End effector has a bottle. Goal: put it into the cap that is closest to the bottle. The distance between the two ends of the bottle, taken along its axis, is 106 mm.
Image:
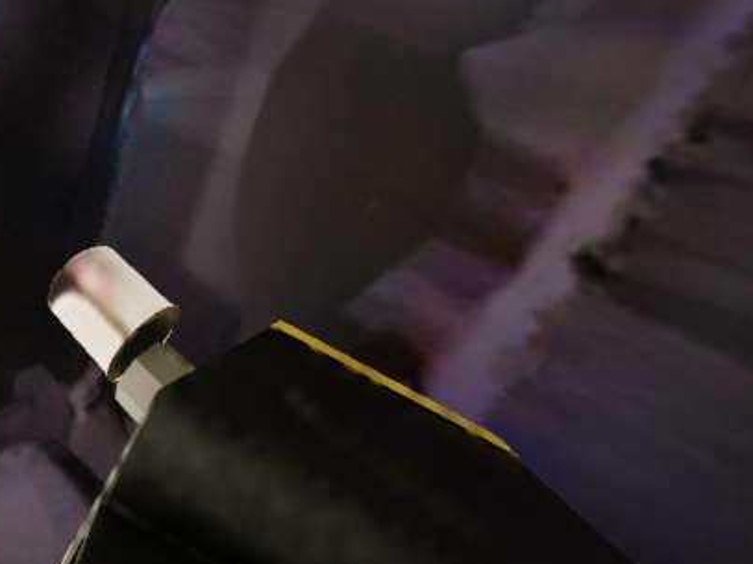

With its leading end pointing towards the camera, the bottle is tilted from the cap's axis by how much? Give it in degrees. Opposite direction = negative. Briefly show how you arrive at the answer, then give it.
If it were straight, the bottle would be seen about 74° from end-on
It's seen about 69° from end-on
Its rear end leans 74 - 69 = 5° closer to the camera, so its leading end points farther from the camera
So: -5
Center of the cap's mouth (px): (145, 343)
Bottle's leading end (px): (142, 370)
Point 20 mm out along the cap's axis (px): (207, 407)
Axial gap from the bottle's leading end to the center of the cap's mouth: 3.5 mm
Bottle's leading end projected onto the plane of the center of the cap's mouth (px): (132, 359)
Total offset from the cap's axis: 5.0 mm
